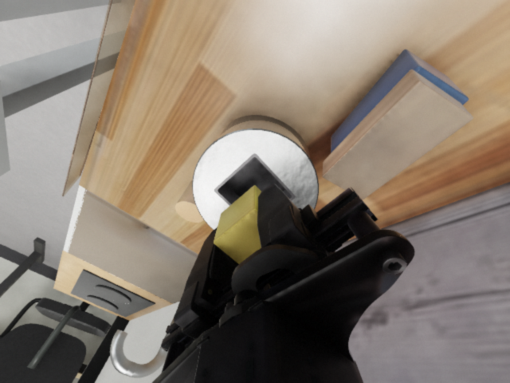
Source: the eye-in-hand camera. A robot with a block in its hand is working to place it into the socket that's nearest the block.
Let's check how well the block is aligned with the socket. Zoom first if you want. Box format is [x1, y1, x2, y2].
[170, 110, 340, 280]
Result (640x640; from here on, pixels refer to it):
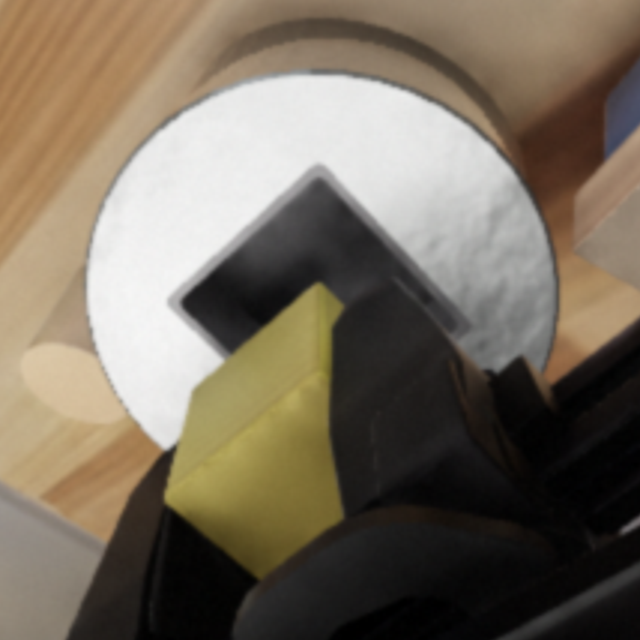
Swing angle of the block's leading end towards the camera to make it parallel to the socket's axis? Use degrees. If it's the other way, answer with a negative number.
-1
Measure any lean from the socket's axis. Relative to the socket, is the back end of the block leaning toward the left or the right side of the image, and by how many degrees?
Toward the right side, 3 degrees
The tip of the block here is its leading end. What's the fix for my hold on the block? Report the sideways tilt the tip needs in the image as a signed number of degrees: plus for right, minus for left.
3°
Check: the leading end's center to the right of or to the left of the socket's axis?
right
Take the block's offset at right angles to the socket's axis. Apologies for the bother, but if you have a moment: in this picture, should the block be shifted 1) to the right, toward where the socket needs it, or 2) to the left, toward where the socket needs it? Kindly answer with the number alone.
2
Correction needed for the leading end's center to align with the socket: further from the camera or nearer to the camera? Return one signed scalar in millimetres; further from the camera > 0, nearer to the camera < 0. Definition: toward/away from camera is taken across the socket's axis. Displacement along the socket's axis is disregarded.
-12.8
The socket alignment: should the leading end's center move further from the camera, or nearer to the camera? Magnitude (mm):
12.8 mm nearer
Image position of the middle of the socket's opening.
[318, 314]
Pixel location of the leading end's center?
[317, 396]
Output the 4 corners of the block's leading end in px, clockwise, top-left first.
[189, 388], [319, 277], [445, 404], [316, 501]
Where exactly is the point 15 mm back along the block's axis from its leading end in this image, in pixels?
[317, 450]
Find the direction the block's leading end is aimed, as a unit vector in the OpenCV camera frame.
[0.00, -0.41, 0.91]
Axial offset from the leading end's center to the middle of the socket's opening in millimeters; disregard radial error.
2.5 mm
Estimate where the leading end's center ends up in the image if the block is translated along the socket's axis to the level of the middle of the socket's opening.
[318, 388]
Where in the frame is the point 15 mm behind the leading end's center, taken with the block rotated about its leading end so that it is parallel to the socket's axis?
[311, 448]
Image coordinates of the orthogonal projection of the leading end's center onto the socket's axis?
[317, 320]
